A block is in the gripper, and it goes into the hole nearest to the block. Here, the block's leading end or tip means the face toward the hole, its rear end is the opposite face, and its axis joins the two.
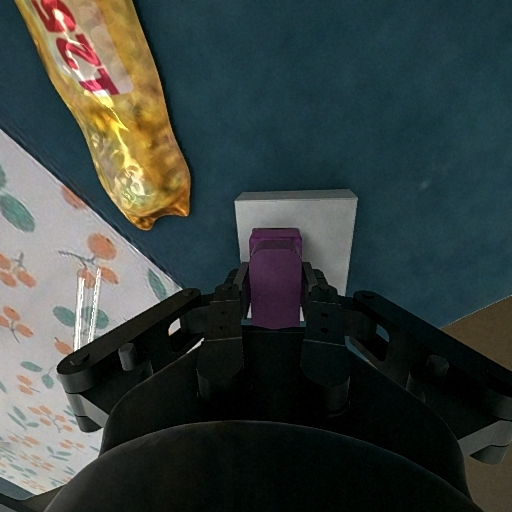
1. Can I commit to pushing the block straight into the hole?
Not yet. Swing the block's rear end 4 degrees left and 8 degrees away from the camera, pivoting on its leading end. Then push it straight in.
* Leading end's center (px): (275, 272)
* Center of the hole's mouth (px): (276, 269)
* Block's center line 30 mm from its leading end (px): (275, 293)
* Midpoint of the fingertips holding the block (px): (275, 278)
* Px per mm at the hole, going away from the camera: 1.2
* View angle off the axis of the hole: 30 degrees
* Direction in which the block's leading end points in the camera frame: [0.08, -0.33, 0.94]
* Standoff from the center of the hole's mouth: 0.0052 m
